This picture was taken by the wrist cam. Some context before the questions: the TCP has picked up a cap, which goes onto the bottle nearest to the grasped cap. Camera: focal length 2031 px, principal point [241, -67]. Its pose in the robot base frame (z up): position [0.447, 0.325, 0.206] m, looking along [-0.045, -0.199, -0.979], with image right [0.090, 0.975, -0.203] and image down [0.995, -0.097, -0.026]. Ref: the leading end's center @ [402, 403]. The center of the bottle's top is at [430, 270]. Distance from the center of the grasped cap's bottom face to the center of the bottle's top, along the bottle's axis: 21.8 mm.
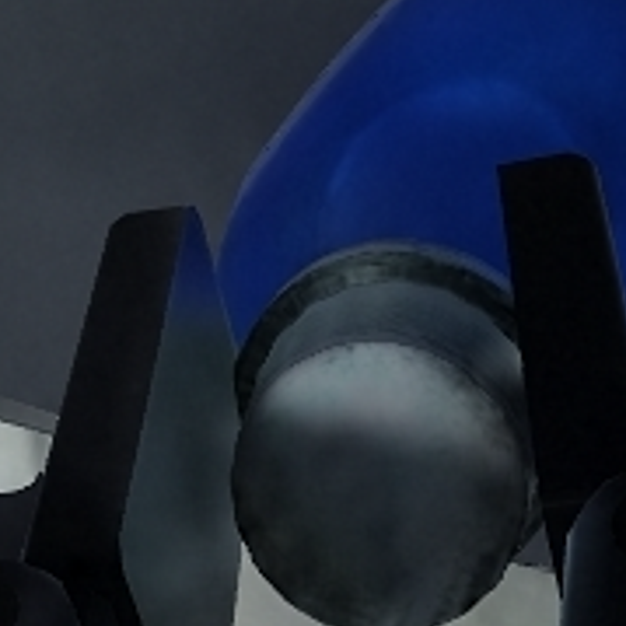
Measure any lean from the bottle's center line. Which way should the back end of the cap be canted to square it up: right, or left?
It should be canted left.

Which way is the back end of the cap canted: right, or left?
It's canted right.

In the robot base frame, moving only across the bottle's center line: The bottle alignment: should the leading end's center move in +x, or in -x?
-x

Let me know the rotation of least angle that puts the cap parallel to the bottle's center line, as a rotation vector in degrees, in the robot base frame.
[3, -2, 0]

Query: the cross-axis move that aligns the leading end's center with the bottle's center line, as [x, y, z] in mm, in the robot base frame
[-7.1, 0.4, 0.0]

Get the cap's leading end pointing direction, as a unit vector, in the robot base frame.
[-0.03, -0.06, -1.00]

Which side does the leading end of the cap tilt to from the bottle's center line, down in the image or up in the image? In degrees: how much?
up, 2°

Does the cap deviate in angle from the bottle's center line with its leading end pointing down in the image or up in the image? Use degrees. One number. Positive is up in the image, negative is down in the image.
2

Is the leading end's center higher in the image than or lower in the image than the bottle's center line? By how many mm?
lower, 7 mm

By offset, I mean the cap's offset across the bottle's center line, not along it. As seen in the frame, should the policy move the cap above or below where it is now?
Above
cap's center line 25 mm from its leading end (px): [376, 492]
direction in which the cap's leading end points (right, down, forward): [0.14, 0.00, 0.99]
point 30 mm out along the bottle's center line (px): [384, 327]
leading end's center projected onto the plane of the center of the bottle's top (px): [433, 352]
